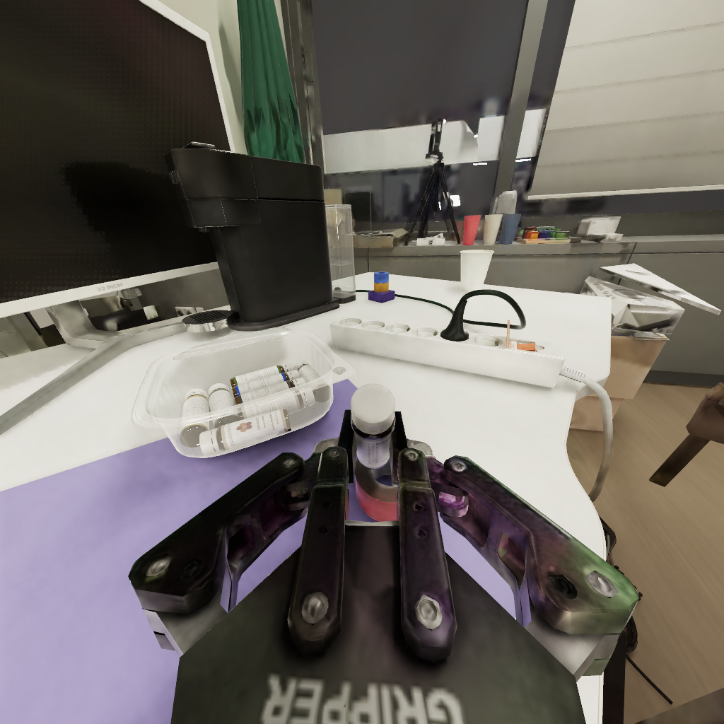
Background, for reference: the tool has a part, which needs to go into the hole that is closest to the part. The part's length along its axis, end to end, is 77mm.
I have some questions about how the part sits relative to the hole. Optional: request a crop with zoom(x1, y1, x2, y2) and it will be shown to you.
zoom(270, 270, 490, 490)
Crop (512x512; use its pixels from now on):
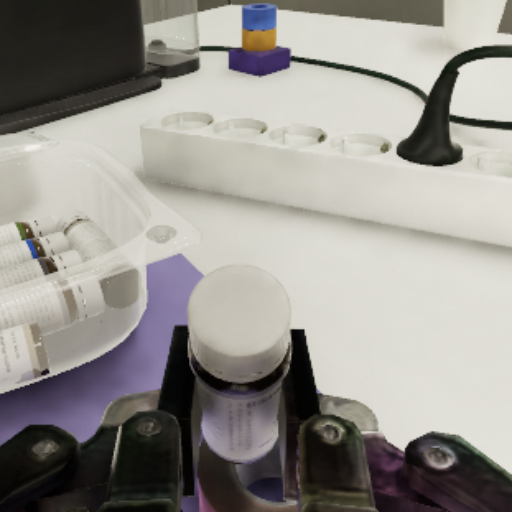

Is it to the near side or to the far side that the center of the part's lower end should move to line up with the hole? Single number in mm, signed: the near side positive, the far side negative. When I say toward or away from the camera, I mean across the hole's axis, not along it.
0

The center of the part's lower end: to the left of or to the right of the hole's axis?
left

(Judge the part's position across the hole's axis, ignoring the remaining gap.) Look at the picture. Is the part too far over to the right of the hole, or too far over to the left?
left

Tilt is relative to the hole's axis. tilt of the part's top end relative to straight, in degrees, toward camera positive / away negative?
+25°

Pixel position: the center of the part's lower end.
[240, 425]

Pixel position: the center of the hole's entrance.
[278, 463]

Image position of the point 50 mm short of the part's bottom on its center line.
[239, 360]

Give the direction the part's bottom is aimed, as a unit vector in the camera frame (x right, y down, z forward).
[0.04, 0.60, 0.80]

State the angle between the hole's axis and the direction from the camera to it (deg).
39 deg

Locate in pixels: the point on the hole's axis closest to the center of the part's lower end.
[279, 428]

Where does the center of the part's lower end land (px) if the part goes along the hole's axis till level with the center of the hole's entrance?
[241, 460]
